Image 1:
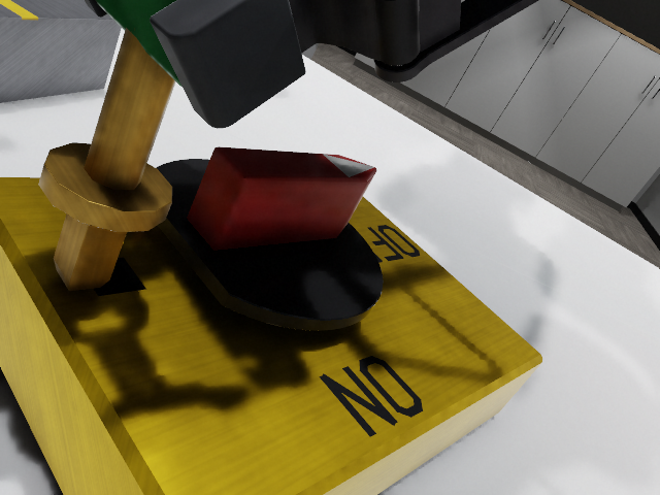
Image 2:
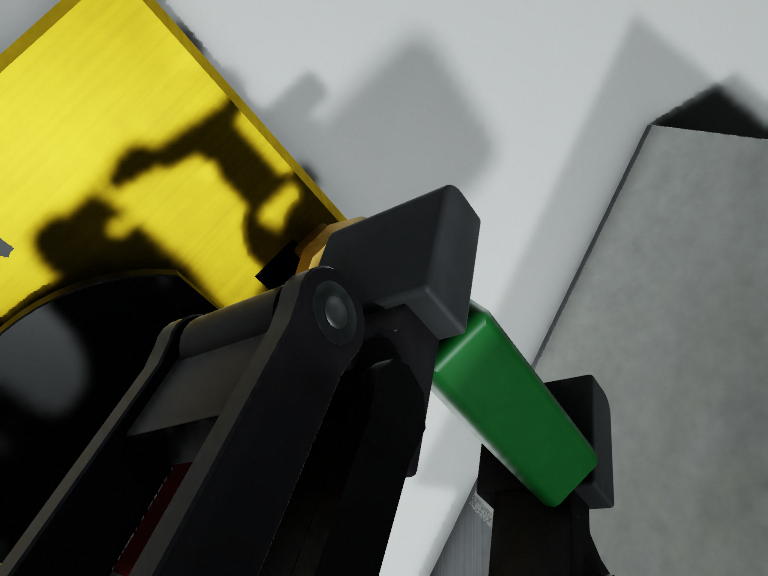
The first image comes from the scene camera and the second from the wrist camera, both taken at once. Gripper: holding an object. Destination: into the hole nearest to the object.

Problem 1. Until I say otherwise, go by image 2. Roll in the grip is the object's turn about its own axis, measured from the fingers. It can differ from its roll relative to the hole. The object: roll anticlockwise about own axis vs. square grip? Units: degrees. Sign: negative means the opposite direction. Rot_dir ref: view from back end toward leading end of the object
-1.0

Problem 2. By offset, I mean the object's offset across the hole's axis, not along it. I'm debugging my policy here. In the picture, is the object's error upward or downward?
Upward

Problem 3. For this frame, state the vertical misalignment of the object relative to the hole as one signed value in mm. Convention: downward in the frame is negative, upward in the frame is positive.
+6.0 mm

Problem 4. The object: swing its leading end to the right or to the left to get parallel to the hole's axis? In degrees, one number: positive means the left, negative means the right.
0.6

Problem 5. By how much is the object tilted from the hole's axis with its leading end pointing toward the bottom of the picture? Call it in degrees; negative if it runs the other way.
-0.5

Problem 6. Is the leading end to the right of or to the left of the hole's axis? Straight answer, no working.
Right

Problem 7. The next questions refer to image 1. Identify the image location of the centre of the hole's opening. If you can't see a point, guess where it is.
[111, 275]

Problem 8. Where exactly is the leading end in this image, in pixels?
[78, 279]

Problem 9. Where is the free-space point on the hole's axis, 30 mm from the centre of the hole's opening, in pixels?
[149, 165]

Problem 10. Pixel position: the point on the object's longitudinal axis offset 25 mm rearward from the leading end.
[109, 183]

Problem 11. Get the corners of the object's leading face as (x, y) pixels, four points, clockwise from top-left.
[52, 269], [88, 266], [103, 289], [67, 293]

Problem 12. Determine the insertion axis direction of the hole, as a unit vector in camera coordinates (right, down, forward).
[-0.43, 0.78, 0.45]

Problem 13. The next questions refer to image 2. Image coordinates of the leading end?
[316, 246]

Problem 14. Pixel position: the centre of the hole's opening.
[291, 274]

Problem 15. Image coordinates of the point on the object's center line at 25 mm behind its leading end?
[360, 283]

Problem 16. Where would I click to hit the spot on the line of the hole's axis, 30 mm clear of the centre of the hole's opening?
[341, 324]

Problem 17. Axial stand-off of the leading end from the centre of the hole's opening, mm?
1.0 mm

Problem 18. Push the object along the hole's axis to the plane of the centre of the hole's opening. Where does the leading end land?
[315, 245]

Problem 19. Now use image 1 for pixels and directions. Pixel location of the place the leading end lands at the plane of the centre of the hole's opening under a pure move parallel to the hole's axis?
[77, 282]

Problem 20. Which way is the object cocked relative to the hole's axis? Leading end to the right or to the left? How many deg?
Left, 0.6°
